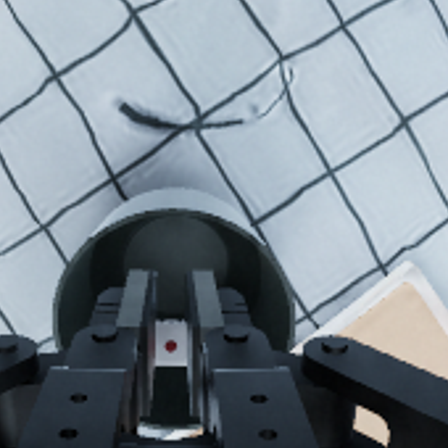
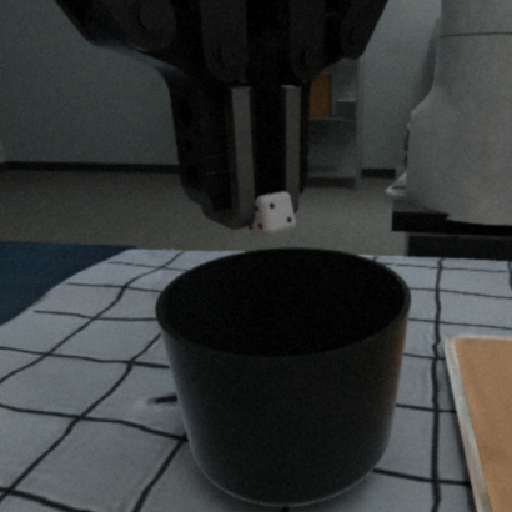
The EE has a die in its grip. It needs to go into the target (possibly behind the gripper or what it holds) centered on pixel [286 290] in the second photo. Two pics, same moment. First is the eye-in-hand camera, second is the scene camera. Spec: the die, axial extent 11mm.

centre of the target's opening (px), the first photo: (173, 328)
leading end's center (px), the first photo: (171, 339)
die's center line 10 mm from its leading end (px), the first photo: (170, 345)
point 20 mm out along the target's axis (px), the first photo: (172, 357)
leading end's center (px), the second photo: (273, 233)
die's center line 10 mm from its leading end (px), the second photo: (266, 199)
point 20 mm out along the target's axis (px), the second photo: (283, 228)
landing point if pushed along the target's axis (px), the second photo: (276, 287)
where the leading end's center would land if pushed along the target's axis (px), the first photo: (172, 315)

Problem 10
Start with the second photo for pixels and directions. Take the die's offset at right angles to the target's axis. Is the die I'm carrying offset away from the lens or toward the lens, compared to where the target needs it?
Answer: It's offset away from the lens.

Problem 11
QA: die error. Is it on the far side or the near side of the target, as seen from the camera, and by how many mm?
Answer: Far side, 3.2 mm

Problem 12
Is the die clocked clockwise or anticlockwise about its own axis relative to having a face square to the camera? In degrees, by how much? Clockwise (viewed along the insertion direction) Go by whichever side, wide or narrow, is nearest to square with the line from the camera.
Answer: anticlockwise, 36°

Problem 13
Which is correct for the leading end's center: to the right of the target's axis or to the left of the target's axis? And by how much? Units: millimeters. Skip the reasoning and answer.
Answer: left, 3.0 mm

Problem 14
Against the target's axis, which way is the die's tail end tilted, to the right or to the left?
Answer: left

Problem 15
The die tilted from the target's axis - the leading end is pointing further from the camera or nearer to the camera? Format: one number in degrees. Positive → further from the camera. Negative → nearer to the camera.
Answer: -12

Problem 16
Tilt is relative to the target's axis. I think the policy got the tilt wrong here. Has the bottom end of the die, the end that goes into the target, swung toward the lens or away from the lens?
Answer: toward

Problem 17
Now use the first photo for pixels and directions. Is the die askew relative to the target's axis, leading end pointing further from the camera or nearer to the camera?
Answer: further
